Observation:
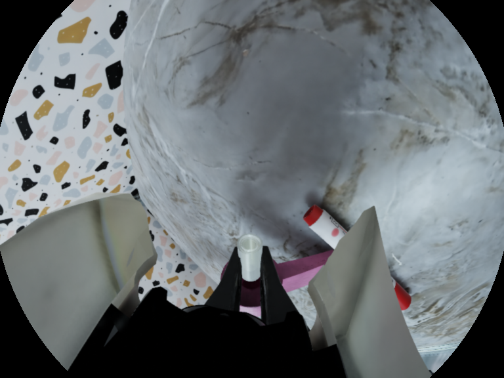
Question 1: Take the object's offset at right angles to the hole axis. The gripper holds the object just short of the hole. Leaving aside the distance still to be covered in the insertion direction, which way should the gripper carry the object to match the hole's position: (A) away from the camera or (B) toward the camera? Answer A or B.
B
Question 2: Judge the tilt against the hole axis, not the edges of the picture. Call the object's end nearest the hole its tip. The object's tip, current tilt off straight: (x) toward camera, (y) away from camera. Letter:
x
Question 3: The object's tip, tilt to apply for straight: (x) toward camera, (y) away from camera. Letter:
y
